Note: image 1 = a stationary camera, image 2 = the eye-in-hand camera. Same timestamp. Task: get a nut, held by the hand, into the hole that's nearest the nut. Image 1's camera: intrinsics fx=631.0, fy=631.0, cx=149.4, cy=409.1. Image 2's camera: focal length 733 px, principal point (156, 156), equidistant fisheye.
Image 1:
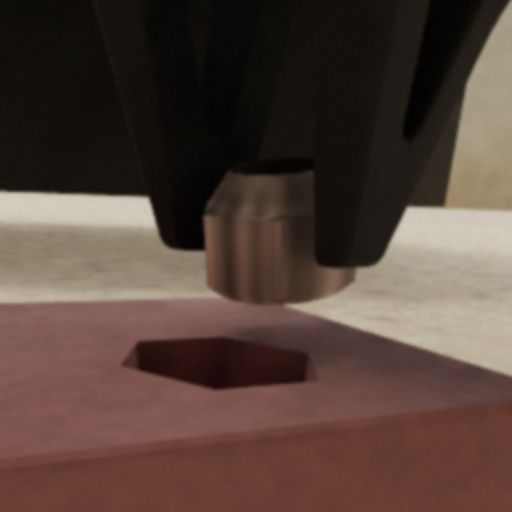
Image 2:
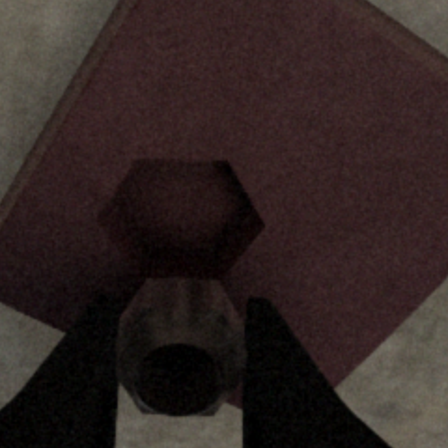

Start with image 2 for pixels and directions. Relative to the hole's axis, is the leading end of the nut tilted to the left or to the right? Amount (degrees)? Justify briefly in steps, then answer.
Leading end at (180, 327)
10 mm back along its center line: (179, 360)
If it were straight, that would be at (180, 371)
The difference has a component of 0.5 px to the left
At about 6.63 px/mm, that's 0.5 / 6.63 = 0.1 mm
Its back end leans asin(0.1 / 10) = 1° that way, so its leading end points to the right
=> right, 1°

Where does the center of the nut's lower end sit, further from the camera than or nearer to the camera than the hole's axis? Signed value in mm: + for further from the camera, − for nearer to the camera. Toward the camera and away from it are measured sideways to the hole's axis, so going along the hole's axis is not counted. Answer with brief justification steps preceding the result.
Image 2: leading end at (180, 327), hole at (181, 222)
Image 1: leading end at (278, 282), hole at (219, 359)
Let g be the gap along the axis, d the offset away from image 2's camera, and s the offset to the right in image 2
s ≈ 0.1 mm
In image 2 it looks 17.1 mm out along the axis: 0.57 g + 0.82 d = 17.1
In image 1 it looks 11.3 mm out along the axis: 0.97 g + 0.21 d + 0.12 s = 11.3
Solving: g = 8.4 mm, d = 15.0 mm
=> 15.0

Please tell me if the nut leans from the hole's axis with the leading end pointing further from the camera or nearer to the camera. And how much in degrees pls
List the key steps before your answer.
If it were straight, the nut would be seen about 43° from end-on
It's seen about 30° from end-on
Its back end leans 43 - 30 = 13° nearer to the camera, so its leading end points further from the camera
=> further, 13°
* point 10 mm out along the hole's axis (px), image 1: (225, 279)
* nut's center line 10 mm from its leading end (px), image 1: (279, 209)
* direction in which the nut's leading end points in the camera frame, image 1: [0.09, 0.87, 0.48]
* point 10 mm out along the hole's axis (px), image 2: (180, 261)
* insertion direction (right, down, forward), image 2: [0.03, -0.49, 0.87]
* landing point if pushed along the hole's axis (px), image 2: (181, 294)
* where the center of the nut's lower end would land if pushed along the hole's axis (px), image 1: (272, 340)
